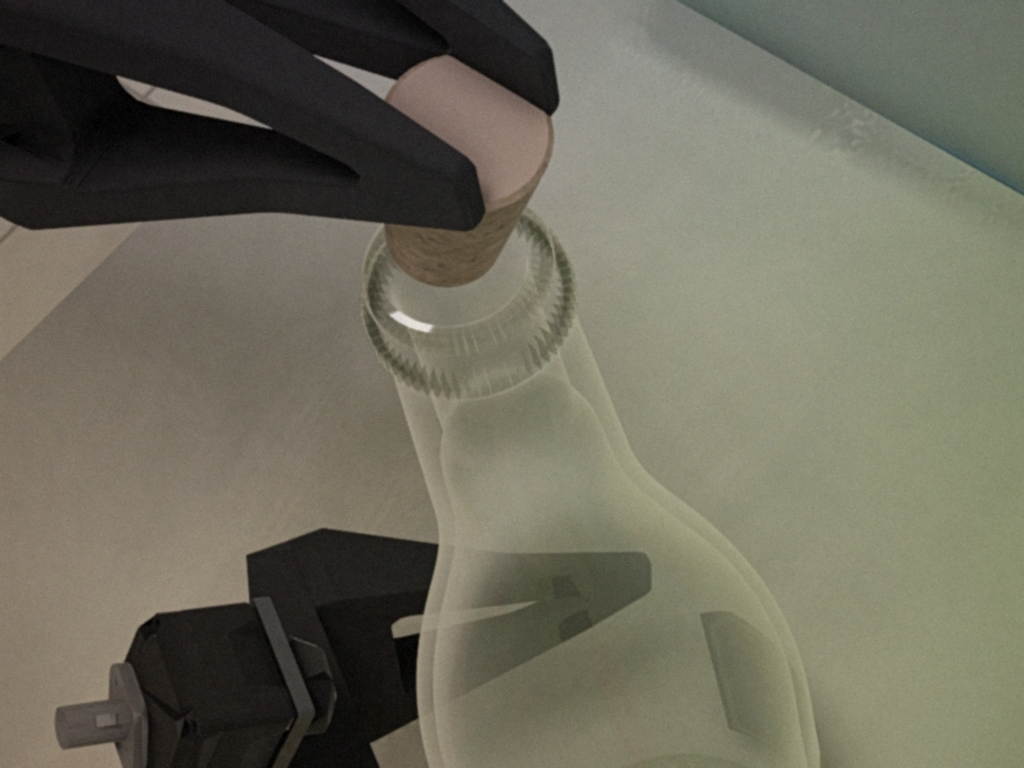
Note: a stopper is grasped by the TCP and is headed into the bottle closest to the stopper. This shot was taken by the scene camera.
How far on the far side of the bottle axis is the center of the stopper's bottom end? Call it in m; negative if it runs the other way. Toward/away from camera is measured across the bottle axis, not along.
0.000
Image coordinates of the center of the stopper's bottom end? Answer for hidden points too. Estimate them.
(443, 235)
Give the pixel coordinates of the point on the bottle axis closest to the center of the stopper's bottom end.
(446, 236)
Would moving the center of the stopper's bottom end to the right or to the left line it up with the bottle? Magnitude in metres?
0.000 m
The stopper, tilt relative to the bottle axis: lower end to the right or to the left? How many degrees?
Left, 13°
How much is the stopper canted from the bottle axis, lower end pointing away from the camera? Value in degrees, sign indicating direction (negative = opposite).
15
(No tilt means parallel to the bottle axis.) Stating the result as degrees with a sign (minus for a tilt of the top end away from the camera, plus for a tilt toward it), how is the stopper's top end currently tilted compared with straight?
+15°
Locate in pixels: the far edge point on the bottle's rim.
(433, 201)
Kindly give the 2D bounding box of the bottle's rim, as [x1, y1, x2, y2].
[380, 196, 529, 324]
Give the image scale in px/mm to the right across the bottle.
7.0
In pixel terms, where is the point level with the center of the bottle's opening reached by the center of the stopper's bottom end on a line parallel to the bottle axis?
(451, 258)
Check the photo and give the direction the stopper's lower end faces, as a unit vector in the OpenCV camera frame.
[-0.12, 0.35, 0.93]
